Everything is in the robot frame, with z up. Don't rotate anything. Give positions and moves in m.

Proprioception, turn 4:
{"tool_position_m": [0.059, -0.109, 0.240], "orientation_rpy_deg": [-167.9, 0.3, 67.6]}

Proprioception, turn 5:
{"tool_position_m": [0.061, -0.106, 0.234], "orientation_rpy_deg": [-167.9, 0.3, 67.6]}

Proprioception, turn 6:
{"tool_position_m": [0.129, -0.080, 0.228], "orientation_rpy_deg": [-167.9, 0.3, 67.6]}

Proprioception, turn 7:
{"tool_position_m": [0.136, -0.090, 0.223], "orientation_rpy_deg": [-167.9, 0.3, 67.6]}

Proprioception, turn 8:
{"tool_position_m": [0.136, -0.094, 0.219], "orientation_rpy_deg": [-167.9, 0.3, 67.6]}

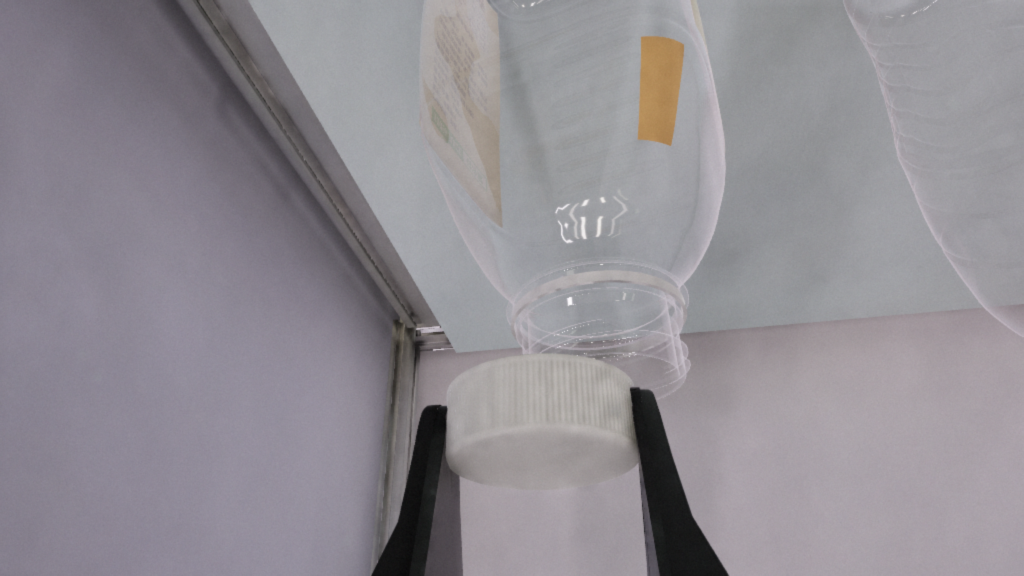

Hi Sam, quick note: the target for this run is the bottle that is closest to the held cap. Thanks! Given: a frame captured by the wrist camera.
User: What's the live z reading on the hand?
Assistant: 0.219

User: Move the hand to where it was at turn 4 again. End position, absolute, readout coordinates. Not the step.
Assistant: [0.059, -0.109, 0.240]

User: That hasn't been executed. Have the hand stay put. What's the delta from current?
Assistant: [0.000, 0.000, 0.000]

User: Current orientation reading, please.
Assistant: [-167.9, 0.3, 67.6]

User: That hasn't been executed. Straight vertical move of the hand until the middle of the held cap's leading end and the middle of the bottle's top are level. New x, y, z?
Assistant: [0.136, -0.094, 0.217]
